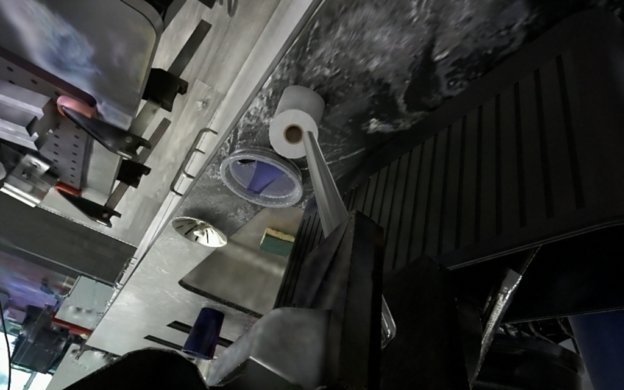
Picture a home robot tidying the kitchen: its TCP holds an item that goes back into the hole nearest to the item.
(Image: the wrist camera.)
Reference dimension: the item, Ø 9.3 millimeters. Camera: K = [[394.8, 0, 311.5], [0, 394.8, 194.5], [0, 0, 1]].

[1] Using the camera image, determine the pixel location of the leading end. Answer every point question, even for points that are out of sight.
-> (308, 137)
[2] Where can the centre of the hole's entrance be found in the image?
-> (293, 134)
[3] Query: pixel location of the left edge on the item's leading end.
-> (302, 137)
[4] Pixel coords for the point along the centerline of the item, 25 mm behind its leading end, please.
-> (310, 143)
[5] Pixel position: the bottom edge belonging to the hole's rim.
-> (293, 142)
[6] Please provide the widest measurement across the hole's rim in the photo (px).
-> 17 px
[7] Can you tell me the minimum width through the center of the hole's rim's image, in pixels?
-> 17 px
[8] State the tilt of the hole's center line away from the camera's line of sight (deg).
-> 8 degrees
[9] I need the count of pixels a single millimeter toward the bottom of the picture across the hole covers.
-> 1.4
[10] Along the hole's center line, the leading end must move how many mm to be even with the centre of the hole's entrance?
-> Hard to tell from nearly end-on: probably 0 to 31 mm. A side view would settle it.
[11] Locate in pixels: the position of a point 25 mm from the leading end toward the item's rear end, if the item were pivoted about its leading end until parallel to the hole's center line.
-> (310, 142)
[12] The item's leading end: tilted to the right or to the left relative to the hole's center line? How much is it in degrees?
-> 0 degrees
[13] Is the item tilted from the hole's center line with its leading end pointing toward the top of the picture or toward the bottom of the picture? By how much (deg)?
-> up, 2 degrees
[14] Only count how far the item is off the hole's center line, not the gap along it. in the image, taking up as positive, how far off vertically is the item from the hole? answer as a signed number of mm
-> -1 mm
